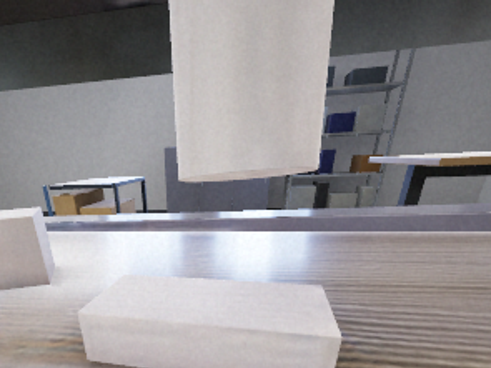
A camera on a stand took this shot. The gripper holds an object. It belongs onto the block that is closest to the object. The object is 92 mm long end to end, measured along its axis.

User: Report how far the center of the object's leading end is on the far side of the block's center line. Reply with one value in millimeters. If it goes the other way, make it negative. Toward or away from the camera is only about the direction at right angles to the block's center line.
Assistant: 2.1

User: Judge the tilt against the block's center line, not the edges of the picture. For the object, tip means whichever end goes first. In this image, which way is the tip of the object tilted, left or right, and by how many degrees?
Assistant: Right, 2 degrees

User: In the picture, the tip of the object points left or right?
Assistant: right

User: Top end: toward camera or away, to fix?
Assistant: toward

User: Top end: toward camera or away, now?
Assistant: away
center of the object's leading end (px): x=245, y=175
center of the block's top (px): x=206, y=297
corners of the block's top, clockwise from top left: x=75, y=312, x=123, y=273, x=322, y=284, x=343, y=337
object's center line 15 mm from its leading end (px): x=246, y=95
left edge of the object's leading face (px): x=179, y=181
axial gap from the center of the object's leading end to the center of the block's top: 28.9 mm
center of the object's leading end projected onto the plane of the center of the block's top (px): x=238, y=295
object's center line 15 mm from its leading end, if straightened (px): x=249, y=93
